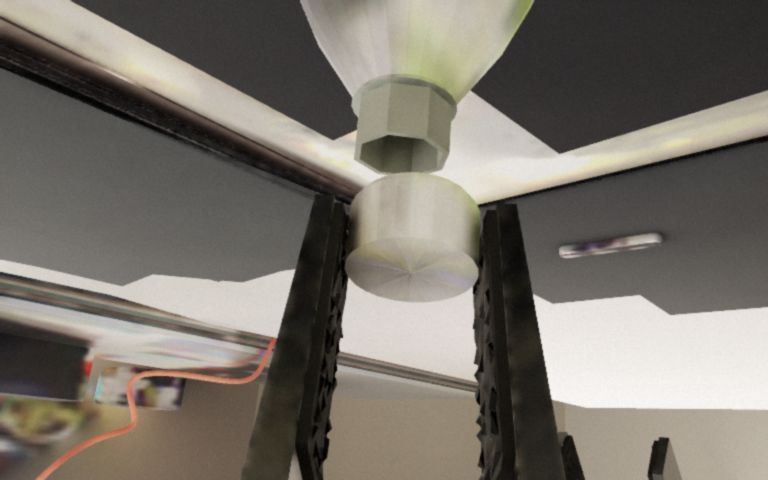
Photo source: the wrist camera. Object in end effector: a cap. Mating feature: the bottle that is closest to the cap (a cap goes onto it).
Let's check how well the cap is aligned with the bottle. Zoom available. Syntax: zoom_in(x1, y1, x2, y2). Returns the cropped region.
zoom_in(240, 40, 530, 330)
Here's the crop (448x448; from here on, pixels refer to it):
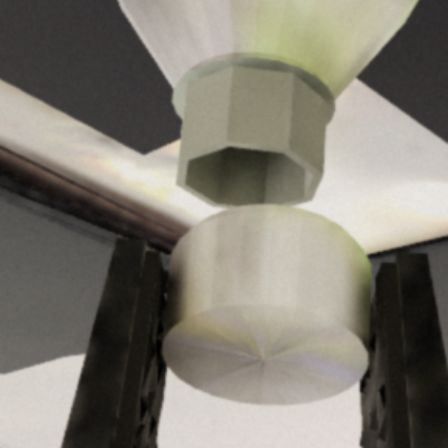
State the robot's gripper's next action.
Swing the cap's tail end 12° away from the camera, pivoting on its leading end. Move the cap 4 mm left and 4 mm away from the camera. Then push it straight on.
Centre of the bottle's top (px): [248, 179]
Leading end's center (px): [270, 260]
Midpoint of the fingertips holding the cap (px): [267, 307]
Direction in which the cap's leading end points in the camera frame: [0.08, -0.85, 0.53]
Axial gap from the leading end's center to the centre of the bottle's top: 15 mm
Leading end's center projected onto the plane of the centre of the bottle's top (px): [276, 168]
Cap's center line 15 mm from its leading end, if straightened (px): [264, 359]
